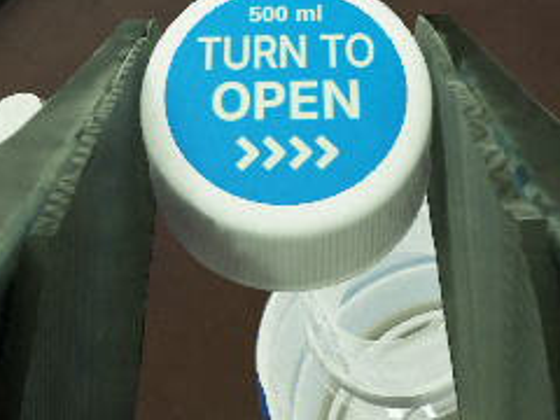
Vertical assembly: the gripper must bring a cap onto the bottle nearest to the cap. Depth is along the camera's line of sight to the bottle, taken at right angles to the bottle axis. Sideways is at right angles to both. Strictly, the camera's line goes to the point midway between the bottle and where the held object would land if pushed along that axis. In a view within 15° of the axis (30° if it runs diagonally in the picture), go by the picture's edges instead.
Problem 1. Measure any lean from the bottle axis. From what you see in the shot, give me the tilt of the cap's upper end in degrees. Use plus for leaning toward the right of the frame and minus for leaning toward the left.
10°
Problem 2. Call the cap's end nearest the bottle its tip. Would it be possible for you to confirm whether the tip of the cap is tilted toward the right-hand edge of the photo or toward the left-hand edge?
It is tilted toward the left-hand edge.
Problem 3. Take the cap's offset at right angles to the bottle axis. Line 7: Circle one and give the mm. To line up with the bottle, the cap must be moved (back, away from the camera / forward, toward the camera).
Back, away from the camera, 4.4 mm
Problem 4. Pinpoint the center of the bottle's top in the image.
(382, 263)
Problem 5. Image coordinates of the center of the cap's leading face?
(289, 153)
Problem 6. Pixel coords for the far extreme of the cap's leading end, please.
(239, 41)
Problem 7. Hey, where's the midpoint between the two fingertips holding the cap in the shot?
(286, 7)
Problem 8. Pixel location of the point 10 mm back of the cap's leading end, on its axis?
(286, 111)
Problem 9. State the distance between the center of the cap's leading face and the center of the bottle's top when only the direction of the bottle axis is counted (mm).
50.9 mm
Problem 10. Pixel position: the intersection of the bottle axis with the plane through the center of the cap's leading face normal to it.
(311, 103)
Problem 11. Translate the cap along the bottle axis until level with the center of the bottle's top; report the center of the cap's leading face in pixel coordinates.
(366, 305)
